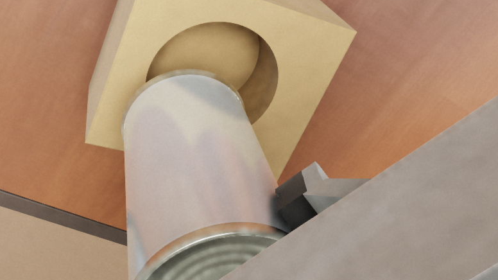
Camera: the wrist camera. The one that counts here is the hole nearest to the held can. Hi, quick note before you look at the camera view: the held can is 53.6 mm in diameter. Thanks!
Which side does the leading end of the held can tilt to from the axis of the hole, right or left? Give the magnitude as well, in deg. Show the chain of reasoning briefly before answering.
Leading end at (184, 123)
50 mm back along its center line: (203, 205)
If it were straight, that would be at (205, 205)
The difference has a component of 1.6 px left
At about 2.96 px/mm, that's 1.6 / 2.96 = 0.5 mm
Its tail end leans asin(0.5 / 50) = 1° that way, so its leading end points right
=> right, 1 degree
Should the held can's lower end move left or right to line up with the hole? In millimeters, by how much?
right, 16.9 mm
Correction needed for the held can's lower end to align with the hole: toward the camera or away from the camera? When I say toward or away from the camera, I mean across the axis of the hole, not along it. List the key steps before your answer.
Leading end at (184, 123), hole at (213, 84)
Gap along the axis ≈ 5.9 mm
Pushed straight in, it lands at (182, 116)
Its miss has a component of 20.4 px away from the camera
Scale that way ≈ 1.95 px/mm
Offset = 20.4 / 1.95 = 10.5 mm
=> toward
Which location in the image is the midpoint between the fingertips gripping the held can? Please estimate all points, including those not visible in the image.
(221, 251)
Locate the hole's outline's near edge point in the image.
(195, 25)
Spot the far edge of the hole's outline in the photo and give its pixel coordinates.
(228, 137)
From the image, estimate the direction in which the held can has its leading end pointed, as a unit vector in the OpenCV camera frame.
[-0.17, -0.43, 0.89]
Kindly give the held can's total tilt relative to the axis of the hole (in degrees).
1 degree
